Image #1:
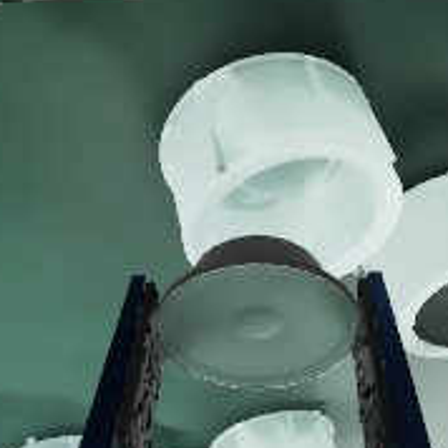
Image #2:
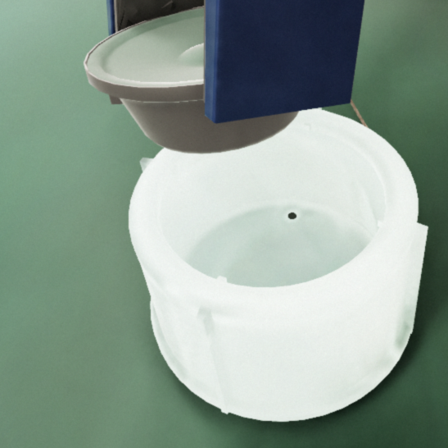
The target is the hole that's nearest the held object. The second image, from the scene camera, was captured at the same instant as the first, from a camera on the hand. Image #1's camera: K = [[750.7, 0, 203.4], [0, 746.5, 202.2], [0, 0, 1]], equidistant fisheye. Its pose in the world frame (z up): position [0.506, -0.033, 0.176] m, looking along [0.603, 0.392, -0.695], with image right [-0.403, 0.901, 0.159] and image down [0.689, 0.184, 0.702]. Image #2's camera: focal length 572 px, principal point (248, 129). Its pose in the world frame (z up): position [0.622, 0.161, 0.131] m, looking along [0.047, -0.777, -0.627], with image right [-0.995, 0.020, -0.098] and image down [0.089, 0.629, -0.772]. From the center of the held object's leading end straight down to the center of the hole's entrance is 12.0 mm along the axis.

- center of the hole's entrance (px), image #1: (296, 227)
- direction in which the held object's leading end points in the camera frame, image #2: [0.14, 0.88, 0.45]
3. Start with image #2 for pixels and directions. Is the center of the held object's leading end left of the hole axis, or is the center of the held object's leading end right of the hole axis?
left
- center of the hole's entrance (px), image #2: (270, 189)
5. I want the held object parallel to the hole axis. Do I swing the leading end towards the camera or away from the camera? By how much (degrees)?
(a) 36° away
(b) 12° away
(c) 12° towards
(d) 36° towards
b
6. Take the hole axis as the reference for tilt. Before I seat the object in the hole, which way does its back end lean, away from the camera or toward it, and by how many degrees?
Away from the camera, by 12 degrees.
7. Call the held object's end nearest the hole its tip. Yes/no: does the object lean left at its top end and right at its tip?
yes
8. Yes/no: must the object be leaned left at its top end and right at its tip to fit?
no
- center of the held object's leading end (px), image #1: (257, 274)
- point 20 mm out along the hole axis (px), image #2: (262, 118)
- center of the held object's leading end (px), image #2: (223, 120)
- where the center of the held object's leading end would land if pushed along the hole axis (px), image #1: (248, 241)
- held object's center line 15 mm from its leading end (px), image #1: (257, 318)
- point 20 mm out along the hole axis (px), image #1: (314, 282)
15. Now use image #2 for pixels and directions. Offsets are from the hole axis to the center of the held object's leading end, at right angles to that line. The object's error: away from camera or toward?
Away from the camera.
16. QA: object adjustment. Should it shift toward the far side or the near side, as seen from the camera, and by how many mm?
Near side, 11.2 mm
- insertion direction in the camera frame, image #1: [-0.16, -0.70, 0.69]
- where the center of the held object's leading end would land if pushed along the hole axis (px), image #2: (230, 160)
